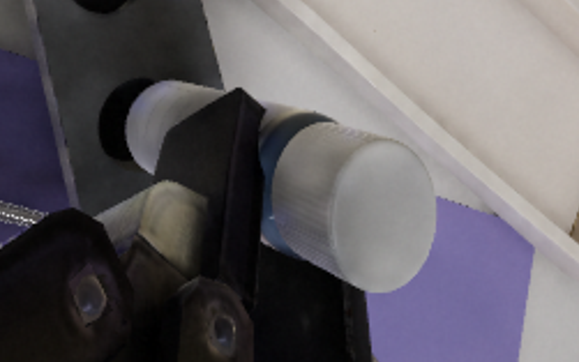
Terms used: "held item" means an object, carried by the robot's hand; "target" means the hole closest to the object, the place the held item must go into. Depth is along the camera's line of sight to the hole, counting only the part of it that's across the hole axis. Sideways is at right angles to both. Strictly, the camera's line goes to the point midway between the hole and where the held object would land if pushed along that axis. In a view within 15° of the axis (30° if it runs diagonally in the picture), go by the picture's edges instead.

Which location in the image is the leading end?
[164, 125]

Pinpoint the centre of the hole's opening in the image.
[142, 124]

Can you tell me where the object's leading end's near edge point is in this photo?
[129, 106]

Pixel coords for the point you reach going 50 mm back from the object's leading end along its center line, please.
[274, 169]

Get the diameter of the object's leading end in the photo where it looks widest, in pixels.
92 px

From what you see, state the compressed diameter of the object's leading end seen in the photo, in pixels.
79 px

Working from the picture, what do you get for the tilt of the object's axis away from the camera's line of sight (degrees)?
26°

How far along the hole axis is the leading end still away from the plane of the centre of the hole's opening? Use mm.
13.3 mm

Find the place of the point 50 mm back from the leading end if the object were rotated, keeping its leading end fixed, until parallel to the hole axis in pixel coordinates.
[241, 163]

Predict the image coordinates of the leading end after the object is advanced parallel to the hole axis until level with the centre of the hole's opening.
[152, 119]

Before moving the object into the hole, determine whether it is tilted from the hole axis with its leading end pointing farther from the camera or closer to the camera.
Closer

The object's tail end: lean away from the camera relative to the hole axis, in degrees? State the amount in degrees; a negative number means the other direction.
8

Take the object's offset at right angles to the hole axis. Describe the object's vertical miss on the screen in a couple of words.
Too far up

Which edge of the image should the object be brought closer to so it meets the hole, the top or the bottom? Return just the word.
bottom

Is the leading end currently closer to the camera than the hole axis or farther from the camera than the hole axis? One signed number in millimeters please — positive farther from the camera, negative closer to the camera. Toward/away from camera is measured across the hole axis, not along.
1.9

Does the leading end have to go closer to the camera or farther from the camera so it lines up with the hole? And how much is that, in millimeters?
Closer, 1.9 mm
